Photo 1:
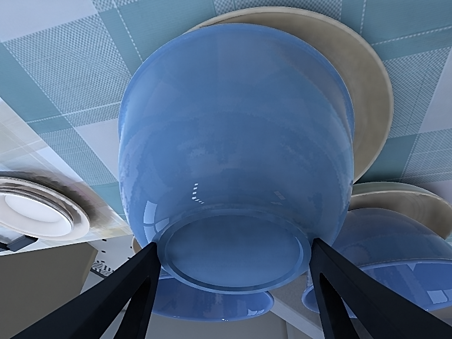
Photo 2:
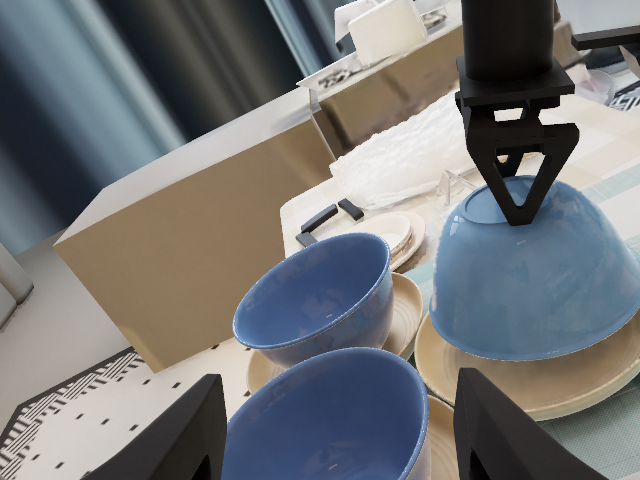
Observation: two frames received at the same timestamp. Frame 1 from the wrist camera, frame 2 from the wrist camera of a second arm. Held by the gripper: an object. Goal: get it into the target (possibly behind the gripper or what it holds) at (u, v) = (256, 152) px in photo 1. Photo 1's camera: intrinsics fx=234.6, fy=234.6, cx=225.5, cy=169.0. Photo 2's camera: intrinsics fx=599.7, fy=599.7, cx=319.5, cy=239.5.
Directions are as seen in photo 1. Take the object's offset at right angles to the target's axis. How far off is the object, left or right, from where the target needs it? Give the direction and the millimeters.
17.9 mm left
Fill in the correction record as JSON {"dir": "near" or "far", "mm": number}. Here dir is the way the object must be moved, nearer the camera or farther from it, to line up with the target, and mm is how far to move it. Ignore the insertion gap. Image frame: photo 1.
{"dir": "far", "mm": 9.7}
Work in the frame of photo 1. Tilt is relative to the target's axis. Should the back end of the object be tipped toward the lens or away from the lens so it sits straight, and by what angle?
Away from the lens, 6°
